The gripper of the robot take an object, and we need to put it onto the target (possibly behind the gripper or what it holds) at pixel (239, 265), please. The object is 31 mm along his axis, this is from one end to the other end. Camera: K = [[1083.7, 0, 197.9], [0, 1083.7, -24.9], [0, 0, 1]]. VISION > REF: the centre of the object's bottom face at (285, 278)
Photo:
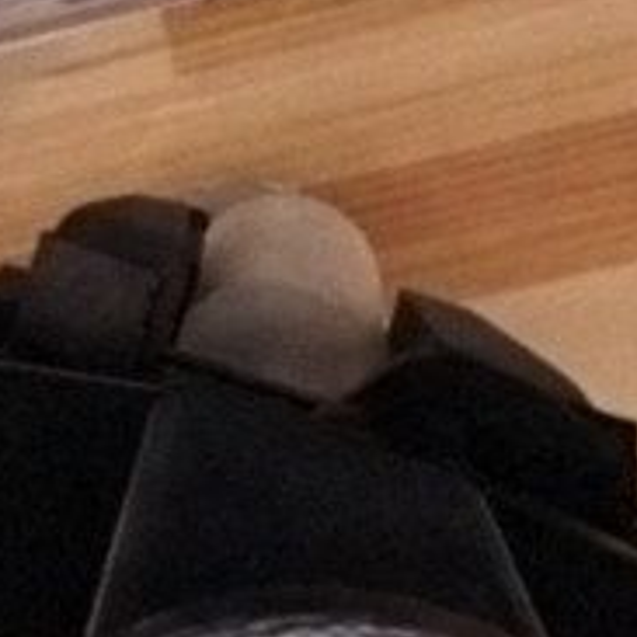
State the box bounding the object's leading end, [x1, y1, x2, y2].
[193, 191, 378, 364]
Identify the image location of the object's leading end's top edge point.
(282, 190)
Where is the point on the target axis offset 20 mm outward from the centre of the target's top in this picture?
(231, 275)
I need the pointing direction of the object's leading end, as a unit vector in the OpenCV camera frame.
[0.12, -0.17, 0.98]
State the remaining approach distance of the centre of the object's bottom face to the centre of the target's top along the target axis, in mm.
Hard to tell when looking along the axis: roughly 10 to 30 mm. A look from the side would settle it.
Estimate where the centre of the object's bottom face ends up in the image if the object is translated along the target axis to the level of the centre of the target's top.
(286, 271)
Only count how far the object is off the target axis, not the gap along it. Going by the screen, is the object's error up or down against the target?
The error is down on the screen.
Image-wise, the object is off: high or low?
Low
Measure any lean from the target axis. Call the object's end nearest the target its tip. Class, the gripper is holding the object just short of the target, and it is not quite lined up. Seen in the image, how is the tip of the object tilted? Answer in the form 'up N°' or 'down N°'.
up 20°
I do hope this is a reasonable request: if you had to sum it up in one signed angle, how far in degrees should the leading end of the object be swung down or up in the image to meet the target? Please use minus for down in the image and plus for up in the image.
-20°
